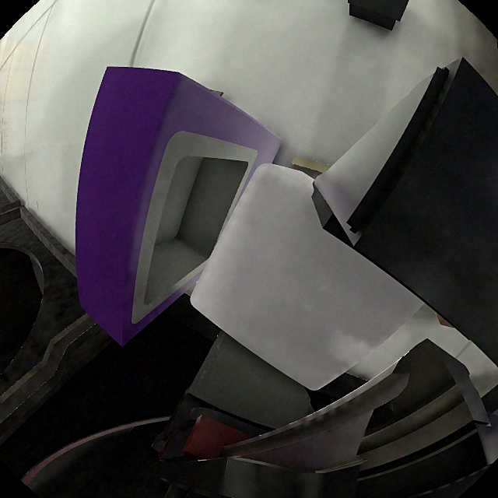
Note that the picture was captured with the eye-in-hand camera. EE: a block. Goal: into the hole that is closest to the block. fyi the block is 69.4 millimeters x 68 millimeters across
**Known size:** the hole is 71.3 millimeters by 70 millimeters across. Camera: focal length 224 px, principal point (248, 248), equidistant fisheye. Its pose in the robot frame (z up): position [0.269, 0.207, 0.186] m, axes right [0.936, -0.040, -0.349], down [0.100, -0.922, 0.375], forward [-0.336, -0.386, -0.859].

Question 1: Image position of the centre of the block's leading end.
(248, 225)

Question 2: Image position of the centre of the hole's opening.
(199, 225)

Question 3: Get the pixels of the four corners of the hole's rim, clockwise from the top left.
(179, 155), (250, 161), (210, 257), (142, 309)

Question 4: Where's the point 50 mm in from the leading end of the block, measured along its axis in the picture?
(331, 285)

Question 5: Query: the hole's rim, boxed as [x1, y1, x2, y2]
[142, 155, 250, 309]

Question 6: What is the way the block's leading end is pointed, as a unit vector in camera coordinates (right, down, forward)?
[-0.80, -0.58, 0.16]

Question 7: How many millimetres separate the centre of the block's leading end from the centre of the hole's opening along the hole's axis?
21 mm

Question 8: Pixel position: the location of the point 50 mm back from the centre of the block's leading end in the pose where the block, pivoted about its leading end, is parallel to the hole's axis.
(336, 275)

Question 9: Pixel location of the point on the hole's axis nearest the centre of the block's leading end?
(235, 246)

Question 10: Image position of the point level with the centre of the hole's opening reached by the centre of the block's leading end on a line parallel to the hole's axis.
(213, 206)

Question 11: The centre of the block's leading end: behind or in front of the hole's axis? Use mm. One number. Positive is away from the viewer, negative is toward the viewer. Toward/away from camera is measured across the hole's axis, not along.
3

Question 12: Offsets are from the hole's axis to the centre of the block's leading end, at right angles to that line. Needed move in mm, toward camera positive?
3 mm

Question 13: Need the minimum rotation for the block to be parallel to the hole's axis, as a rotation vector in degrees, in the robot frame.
[2, 4, 5]

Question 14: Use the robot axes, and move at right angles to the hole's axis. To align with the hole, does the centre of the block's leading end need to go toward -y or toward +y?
-y

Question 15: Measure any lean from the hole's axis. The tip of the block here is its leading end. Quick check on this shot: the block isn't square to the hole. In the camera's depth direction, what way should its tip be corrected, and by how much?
Toward the camera, 2°

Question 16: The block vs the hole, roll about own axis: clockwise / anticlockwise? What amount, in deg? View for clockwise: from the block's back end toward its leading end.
0°

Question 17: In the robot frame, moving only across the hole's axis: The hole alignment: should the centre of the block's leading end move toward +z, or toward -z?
+z

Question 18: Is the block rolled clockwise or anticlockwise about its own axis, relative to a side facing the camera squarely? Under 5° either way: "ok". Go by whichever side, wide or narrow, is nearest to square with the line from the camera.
anticlockwise

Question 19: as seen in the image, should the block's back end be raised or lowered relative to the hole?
it should be raised.

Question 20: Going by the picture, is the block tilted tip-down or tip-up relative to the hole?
tip-up

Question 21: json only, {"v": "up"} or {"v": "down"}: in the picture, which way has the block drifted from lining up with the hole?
{"v": "up"}

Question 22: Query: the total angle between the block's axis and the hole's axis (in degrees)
6°
